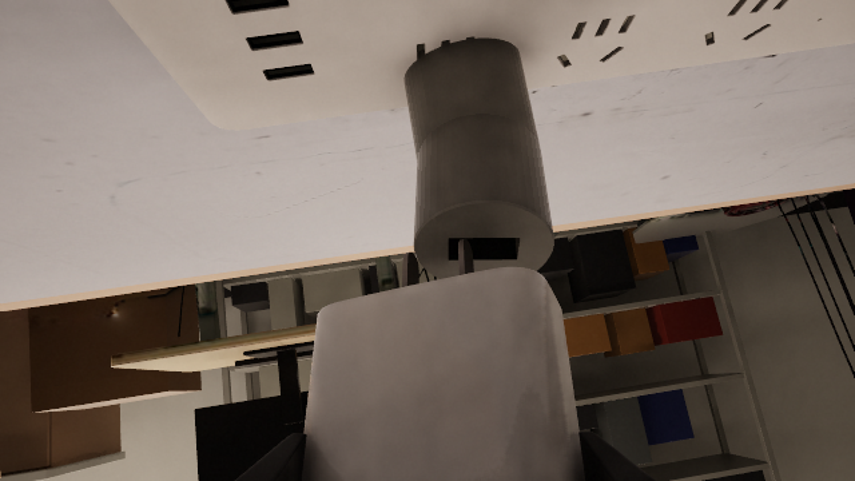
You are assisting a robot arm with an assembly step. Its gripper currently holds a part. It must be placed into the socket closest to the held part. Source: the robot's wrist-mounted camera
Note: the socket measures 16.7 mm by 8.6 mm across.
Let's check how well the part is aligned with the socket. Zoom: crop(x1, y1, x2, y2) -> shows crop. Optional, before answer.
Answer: crop(250, 110, 590, 450)
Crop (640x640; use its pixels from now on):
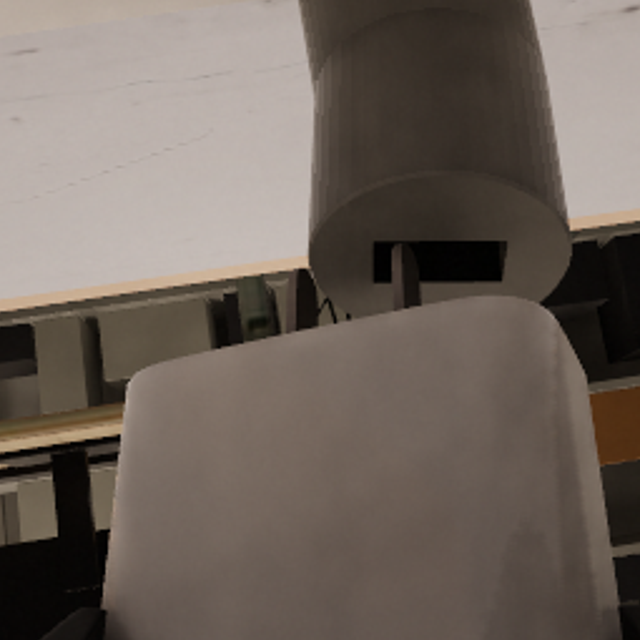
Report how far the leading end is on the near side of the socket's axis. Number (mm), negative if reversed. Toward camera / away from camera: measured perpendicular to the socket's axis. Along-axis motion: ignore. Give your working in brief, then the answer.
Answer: Leading end at (353, 259), socket at (438, 262)
Gap along the axis ≈ 4.6 mm
Pushed straight in, it lands at (353, 229)
Its miss has a component of 34.5 px to the near side
Scale that way ≈ 5.0 px/mm
Offset = 34.5 / 5.0 = 6.9 mm
Answer: 6.9
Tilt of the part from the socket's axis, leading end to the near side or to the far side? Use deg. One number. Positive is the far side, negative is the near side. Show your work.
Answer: If it were straight, the part would be seen about 52° from end-on
It's seen about 57° from end-on
Its tail end leans 57 - 52 = 5° to the far side, so its leading end points to the near side
Answer: -5
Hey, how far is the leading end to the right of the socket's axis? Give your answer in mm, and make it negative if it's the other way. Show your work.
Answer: Leading end at (353, 259), socket at (438, 262)
Gap along the axis ≈ 4.6 mm
Pushed straight in, it lands at (353, 229)
Its miss has a component of 84.4 px left
Scale that way ≈ 8.08 px/mm
Offset = 84.4 / 8.08 = 10.4 mm
Answer: -10.4
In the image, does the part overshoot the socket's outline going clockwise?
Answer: No.
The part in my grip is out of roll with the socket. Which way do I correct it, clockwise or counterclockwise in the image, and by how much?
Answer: Clockwise, by 21°.
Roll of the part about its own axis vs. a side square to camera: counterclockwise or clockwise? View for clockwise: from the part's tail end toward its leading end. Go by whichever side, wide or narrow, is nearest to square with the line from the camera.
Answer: counterclockwise
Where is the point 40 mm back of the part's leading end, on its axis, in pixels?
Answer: (357, 600)
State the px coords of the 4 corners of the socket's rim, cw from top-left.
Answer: (372, 241), (508, 240), (502, 282), (372, 282)
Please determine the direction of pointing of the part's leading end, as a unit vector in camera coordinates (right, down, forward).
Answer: [0.00, -0.83, 0.56]
